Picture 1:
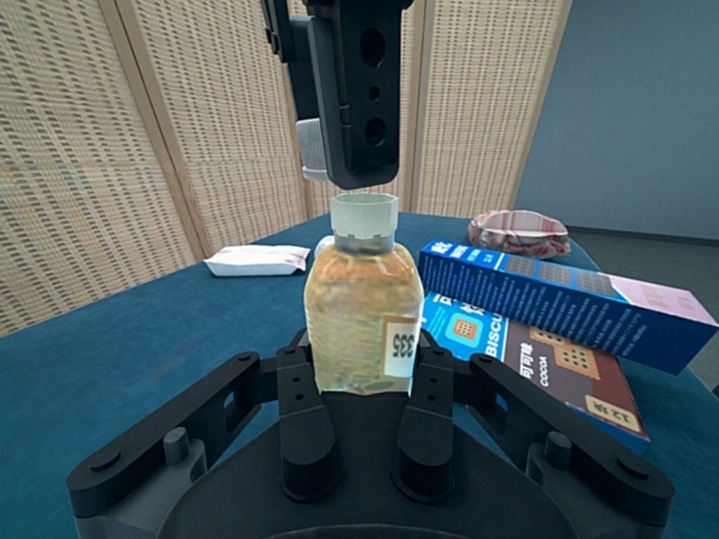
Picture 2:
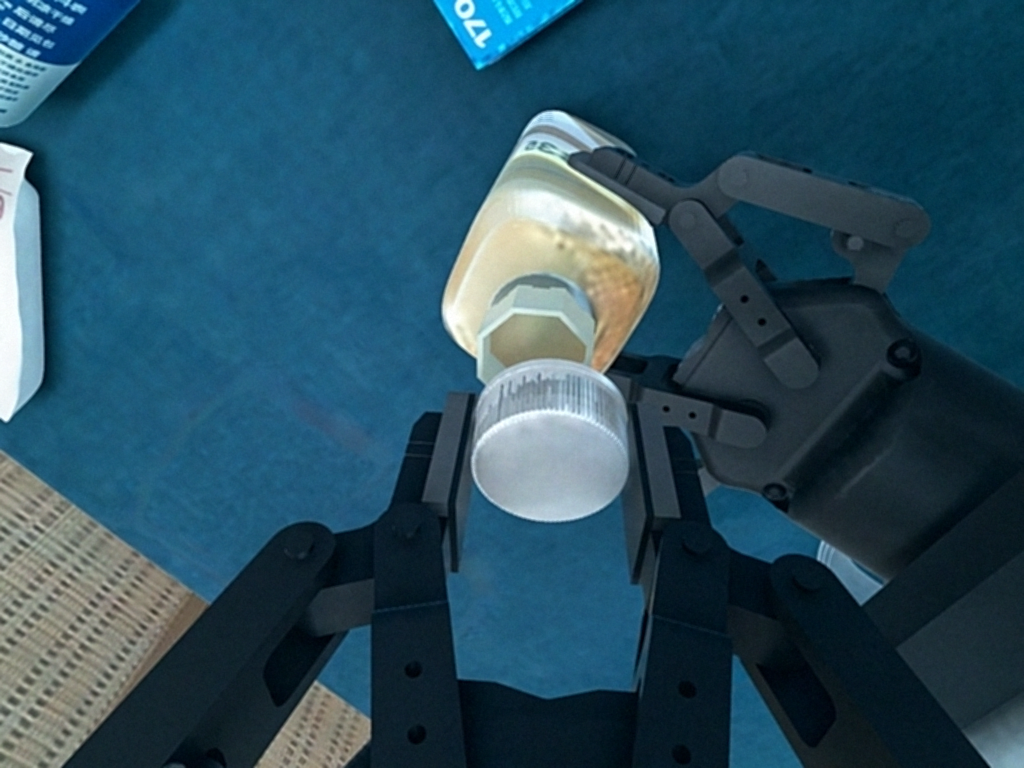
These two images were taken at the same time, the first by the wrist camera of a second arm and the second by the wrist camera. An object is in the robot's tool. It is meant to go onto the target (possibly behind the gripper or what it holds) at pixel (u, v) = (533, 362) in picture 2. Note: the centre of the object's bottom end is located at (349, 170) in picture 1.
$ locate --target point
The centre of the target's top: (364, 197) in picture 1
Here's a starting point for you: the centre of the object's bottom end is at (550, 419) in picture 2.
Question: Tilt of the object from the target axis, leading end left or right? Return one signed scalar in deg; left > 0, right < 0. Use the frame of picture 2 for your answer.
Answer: +4

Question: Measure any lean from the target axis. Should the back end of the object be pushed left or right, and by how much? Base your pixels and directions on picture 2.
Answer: Left, 4°

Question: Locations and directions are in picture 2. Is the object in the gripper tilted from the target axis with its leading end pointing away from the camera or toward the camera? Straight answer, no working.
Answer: toward

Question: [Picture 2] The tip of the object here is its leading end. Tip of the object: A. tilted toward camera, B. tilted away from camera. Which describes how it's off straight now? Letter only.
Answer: A

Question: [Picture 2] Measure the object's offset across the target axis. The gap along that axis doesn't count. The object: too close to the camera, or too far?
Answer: Too far

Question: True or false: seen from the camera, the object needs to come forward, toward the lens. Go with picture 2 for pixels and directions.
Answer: True

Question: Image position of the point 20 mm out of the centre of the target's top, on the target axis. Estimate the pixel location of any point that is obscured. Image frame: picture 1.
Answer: (364, 148)

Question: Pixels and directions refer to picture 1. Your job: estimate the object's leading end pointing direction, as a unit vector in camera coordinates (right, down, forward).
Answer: [0.09, 0.84, 0.53]

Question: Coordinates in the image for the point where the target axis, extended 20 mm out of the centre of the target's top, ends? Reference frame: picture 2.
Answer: (524, 405)

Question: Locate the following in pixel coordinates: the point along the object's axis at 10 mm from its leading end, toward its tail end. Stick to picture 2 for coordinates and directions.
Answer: (549, 447)

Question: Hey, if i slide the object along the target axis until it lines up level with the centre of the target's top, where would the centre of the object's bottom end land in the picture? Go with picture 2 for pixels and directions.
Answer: (554, 393)

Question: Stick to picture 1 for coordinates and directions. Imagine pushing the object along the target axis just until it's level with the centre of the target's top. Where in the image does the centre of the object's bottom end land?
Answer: (350, 201)

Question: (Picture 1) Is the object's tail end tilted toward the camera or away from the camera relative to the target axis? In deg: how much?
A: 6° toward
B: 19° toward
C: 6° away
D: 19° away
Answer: A

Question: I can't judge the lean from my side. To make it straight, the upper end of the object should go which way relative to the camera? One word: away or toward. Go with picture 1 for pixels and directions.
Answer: away
